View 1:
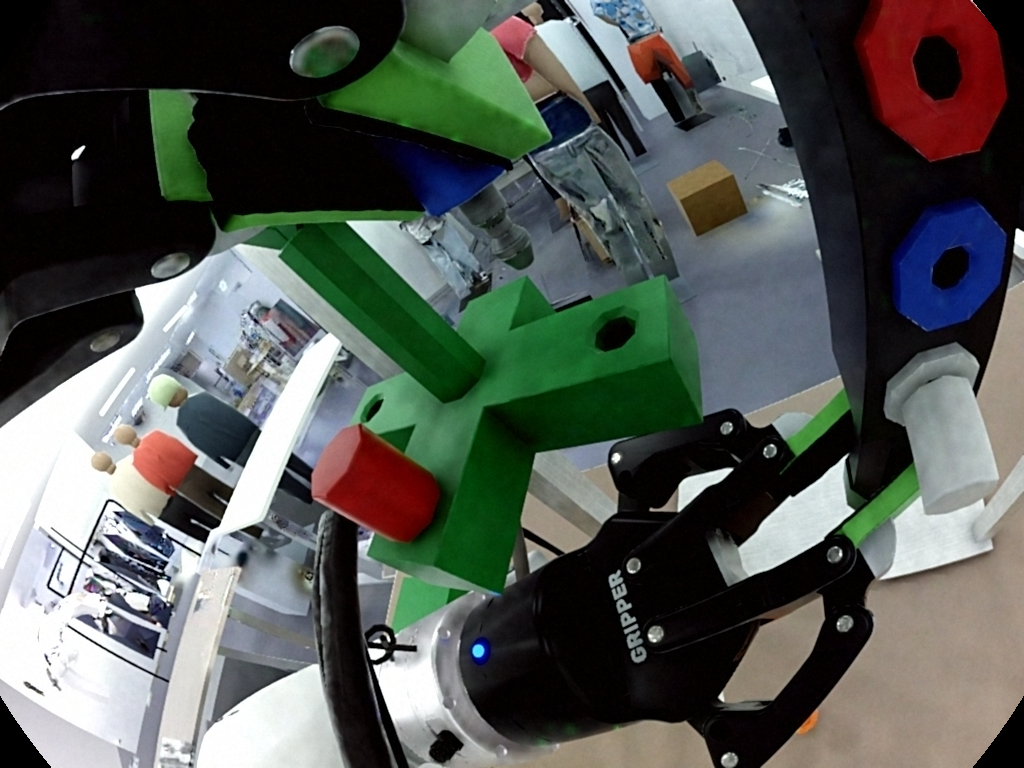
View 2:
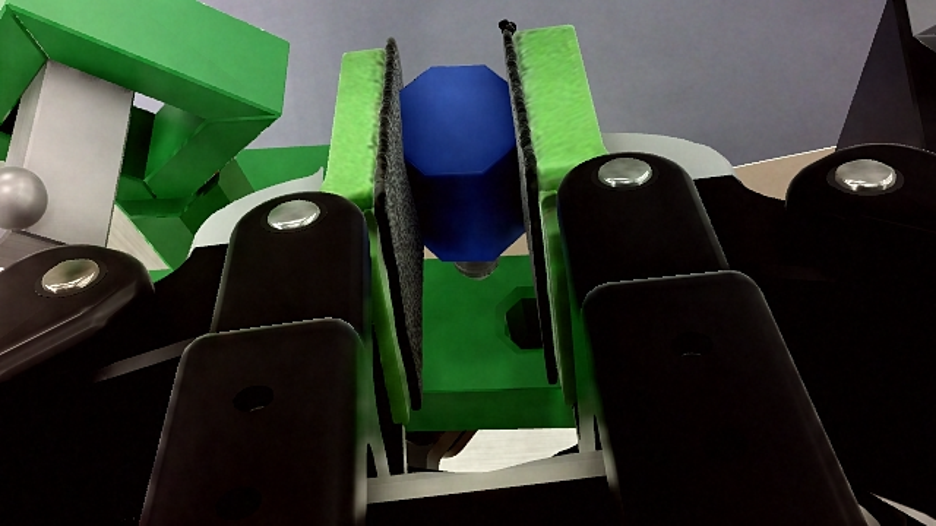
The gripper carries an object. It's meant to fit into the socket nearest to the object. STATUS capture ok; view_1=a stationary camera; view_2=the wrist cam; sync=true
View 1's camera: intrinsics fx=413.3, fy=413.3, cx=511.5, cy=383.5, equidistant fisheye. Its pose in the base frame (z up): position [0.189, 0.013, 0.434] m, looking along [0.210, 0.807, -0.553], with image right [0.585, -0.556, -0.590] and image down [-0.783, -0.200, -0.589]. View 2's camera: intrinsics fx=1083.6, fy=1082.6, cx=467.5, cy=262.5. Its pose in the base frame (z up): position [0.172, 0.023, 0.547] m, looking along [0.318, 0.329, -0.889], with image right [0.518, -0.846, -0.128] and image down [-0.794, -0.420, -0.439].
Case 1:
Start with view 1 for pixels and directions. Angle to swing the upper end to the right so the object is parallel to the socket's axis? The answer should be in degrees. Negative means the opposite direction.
-3
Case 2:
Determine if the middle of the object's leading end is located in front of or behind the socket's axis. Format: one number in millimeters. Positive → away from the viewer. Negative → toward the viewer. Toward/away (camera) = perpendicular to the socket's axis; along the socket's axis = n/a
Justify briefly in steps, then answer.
View 1: leading end at (526, 264), socket at (611, 328)
View 2: leading end at (478, 269), socket at (531, 319)
Let g be the gap along the axis, d the offset away from view 1's camera, and s the offset to the right in view 1
s ≈ -5.8 mm
In view 1 it looks 18.0 mm out along the axis: 0.8 g + 0.59 d + 0.03 s = 18.0
In view 2 it looks 8.6 mm out along the axis: 0.4 g + 0.87 d + 0.3 s = 8.6
Solving: g = 21.1 mm, d = 2.2 mm
Answer: 2.2
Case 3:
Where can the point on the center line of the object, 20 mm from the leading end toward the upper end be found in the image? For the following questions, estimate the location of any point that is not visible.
(459, 174)
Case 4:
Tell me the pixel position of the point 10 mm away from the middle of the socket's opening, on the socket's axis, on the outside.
(587, 292)
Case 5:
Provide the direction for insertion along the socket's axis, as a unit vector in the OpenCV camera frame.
[0.59, 0.59, 0.55]
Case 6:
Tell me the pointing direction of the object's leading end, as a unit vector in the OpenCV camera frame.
[0.54, 0.62, 0.56]
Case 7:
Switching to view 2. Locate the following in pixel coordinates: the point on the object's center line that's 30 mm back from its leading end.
(461, 155)
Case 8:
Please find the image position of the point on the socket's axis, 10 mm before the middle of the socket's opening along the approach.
(526, 294)
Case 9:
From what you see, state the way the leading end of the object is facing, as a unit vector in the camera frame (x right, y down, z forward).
[0.08, 0.47, 0.88]
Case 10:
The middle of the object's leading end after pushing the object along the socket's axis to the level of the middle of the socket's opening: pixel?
(493, 324)
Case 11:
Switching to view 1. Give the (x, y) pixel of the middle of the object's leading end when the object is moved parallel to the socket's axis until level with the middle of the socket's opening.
(584, 339)
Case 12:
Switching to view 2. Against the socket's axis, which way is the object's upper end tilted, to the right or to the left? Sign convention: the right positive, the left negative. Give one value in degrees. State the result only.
3
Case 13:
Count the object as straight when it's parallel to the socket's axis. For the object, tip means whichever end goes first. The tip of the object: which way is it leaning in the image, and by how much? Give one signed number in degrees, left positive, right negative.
3°
